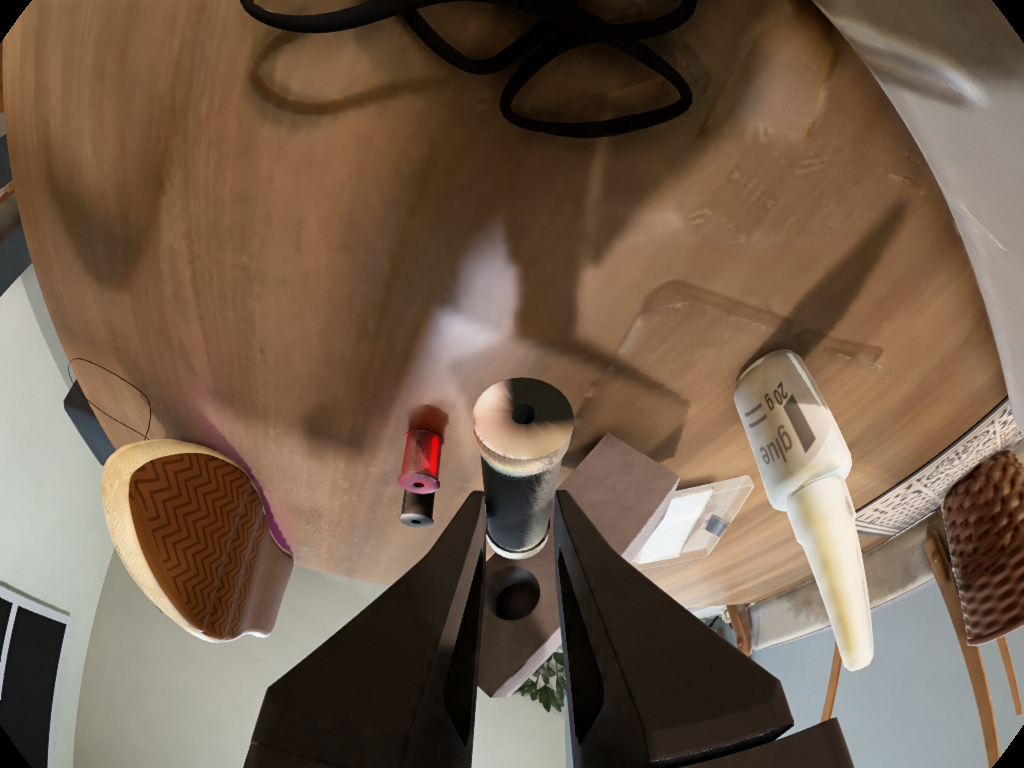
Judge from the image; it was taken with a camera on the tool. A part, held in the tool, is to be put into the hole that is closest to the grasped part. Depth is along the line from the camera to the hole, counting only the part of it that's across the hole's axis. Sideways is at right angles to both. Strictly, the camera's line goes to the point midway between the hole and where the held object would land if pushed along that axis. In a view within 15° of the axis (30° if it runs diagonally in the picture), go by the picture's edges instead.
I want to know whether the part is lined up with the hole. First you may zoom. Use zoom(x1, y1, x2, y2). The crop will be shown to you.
zoom(380, 350, 680, 650)
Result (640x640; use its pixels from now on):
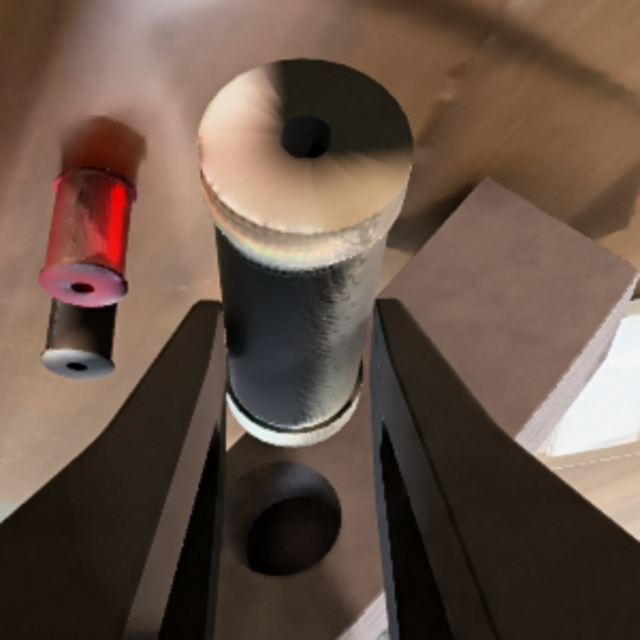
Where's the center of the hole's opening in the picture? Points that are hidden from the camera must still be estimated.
(280, 518)
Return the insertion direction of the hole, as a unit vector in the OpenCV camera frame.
[0.14, 0.66, 0.74]
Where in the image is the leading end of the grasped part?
(292, 385)
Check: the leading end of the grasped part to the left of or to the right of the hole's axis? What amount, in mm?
11.2 mm right
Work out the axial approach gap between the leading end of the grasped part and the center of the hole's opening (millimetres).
28.9
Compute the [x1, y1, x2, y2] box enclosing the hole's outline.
[220, 461, 341, 575]
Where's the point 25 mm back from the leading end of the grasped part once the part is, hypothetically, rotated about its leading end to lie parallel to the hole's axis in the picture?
(266, 313)
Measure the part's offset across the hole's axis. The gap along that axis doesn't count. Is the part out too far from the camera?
Yes
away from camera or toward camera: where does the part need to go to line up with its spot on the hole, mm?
toward camera, 10.1 mm
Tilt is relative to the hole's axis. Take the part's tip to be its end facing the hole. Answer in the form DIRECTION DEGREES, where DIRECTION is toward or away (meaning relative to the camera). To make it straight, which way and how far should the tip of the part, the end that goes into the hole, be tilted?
toward 3.7
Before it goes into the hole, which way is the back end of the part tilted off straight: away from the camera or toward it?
The back end is tilted 3.7° toward the camera.
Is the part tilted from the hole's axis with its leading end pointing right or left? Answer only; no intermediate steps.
Left
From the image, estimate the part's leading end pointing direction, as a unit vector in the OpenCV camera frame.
[-0.01, 0.66, 0.75]
